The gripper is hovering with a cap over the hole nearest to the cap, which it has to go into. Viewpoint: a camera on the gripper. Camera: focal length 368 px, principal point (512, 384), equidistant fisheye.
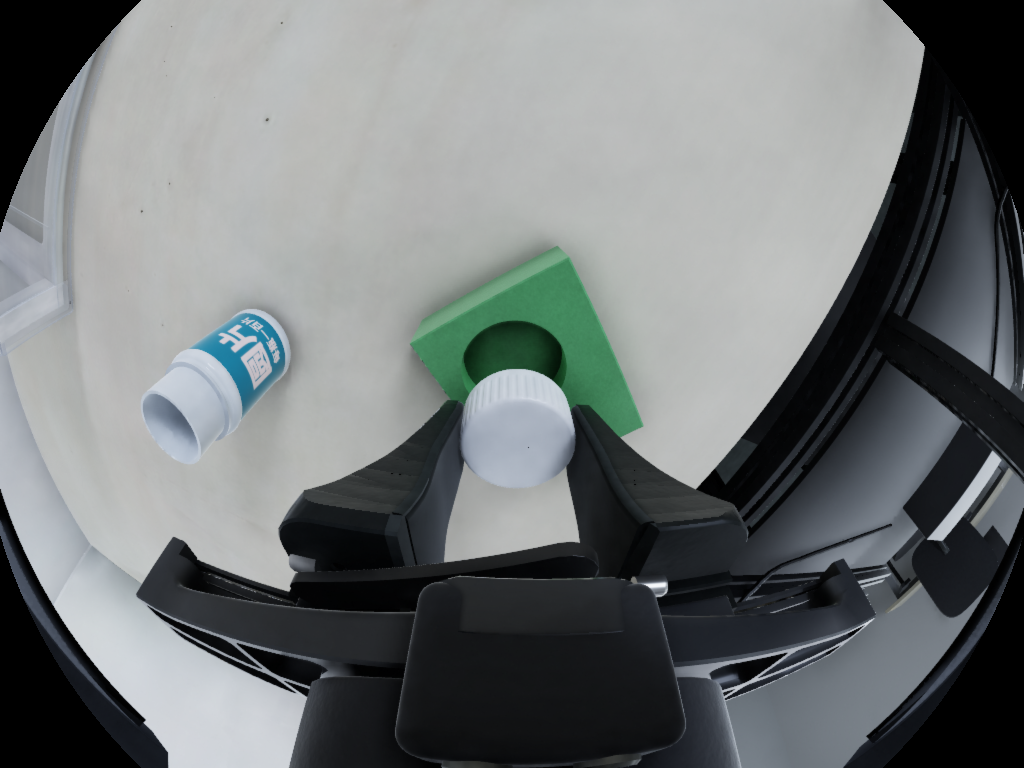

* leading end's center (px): (516, 415)
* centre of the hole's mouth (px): (514, 370)
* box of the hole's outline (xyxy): [461, 320, 566, 414]
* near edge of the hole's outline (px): (509, 320)
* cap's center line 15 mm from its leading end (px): (517, 442)
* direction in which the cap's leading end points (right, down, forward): [-0.02, -0.48, 0.88]
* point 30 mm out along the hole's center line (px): (518, 419)
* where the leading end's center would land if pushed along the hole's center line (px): (514, 395)
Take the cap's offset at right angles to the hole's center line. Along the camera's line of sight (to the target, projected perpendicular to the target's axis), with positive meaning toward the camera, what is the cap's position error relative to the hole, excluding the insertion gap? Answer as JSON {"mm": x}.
{"mm": -10.4}
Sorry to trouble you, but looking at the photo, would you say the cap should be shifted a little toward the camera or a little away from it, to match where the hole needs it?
toward
